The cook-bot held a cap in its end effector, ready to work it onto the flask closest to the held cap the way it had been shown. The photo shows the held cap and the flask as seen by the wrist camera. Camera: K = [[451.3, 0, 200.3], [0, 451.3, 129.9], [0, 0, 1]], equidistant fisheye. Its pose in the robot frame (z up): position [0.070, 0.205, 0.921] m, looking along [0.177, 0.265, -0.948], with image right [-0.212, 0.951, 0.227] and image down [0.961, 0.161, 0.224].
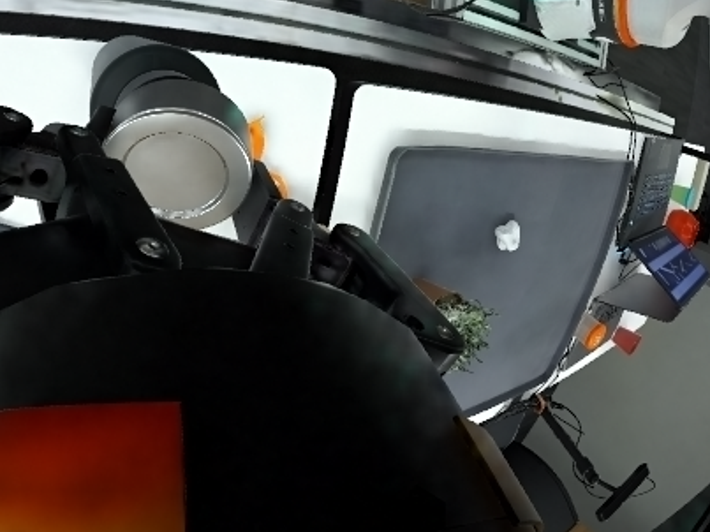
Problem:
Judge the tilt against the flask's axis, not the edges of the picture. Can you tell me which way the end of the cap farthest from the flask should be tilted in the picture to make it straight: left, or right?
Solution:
Right
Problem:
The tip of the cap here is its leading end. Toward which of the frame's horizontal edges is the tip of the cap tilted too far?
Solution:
Toward the top edge
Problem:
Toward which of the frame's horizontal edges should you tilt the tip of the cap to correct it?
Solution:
Toward the bottom edge
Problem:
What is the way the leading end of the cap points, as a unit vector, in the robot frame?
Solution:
[-0.38, 0.18, -0.91]
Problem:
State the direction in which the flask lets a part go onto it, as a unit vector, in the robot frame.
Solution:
[0.00, 0.00, -1.00]
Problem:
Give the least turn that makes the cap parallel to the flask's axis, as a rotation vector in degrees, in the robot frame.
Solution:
[-10, -23, 0]
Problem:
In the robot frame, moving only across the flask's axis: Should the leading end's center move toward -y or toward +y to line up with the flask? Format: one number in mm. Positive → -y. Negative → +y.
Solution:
-0.2
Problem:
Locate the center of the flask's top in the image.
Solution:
[170, 130]
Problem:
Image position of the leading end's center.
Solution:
[179, 142]
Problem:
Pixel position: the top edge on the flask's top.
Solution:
[169, 75]
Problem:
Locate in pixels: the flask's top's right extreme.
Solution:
[224, 128]
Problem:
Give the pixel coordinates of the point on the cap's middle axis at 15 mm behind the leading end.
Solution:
[175, 166]
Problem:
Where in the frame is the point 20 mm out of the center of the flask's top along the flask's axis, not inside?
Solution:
[178, 142]
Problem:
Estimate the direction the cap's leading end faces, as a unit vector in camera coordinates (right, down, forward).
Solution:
[0.04, -0.54, 0.84]
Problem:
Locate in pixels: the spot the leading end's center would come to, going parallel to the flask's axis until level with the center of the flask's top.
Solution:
[170, 130]
